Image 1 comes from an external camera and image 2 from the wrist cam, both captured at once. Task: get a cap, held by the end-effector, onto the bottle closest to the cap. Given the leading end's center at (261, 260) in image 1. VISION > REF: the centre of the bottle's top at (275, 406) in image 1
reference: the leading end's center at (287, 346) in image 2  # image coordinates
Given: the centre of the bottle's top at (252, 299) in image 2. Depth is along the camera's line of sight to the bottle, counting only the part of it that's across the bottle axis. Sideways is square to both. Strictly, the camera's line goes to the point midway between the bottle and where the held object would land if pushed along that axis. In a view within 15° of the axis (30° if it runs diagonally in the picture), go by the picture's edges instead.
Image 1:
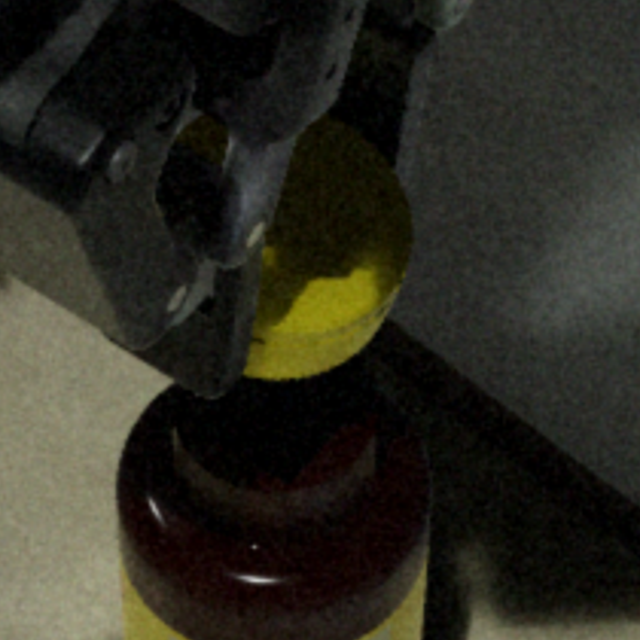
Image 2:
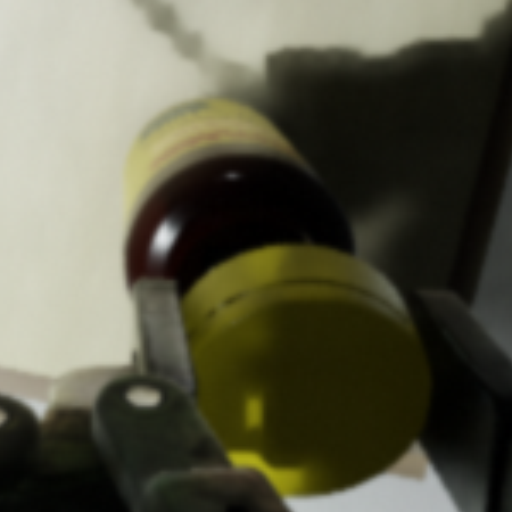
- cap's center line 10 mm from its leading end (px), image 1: (277, 226)
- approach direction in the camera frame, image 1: [-0.05, 0.61, 0.79]
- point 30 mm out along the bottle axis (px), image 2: (275, 359)
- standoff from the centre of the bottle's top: 33.2 mm
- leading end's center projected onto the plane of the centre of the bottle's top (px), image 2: (259, 282)
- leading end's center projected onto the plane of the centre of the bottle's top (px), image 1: (260, 390)

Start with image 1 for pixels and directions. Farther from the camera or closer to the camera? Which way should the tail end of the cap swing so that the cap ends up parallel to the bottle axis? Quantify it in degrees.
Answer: 7° farther

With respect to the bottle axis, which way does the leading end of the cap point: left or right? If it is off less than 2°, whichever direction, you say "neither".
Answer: left

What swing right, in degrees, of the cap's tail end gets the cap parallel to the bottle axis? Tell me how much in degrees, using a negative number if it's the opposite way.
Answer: -13

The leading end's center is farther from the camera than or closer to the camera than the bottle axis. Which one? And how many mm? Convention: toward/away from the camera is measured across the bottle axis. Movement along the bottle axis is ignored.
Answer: 3.1 mm farther

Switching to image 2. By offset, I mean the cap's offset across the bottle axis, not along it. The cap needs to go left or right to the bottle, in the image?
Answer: Left

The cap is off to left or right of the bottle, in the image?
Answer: Right
